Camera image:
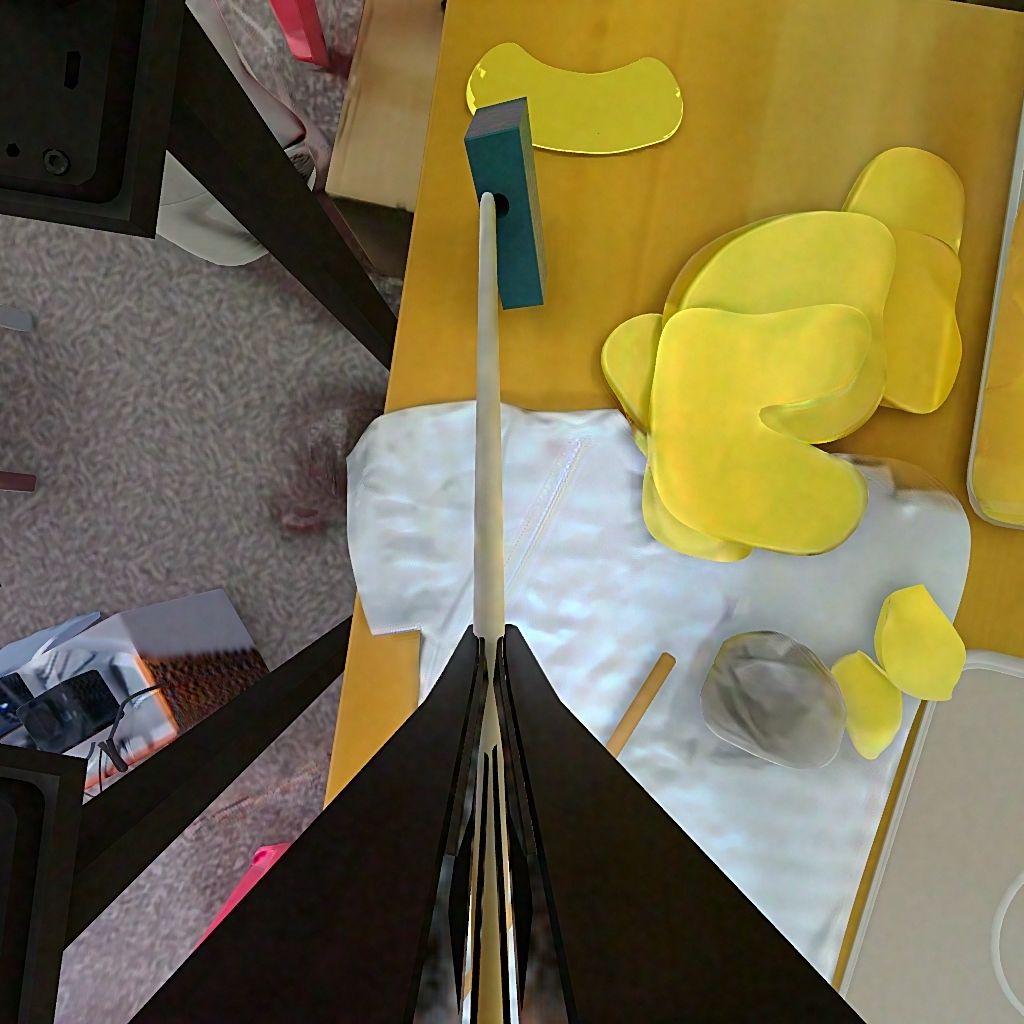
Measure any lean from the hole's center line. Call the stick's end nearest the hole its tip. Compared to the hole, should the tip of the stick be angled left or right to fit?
Right.
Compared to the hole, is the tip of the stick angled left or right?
Left.
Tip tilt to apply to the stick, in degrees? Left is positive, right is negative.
-11°
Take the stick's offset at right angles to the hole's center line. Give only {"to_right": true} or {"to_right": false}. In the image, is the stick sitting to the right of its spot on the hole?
{"to_right": false}
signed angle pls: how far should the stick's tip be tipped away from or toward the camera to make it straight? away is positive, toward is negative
+11°
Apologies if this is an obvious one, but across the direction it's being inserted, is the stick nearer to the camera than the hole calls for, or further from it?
nearer
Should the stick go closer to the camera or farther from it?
Farther
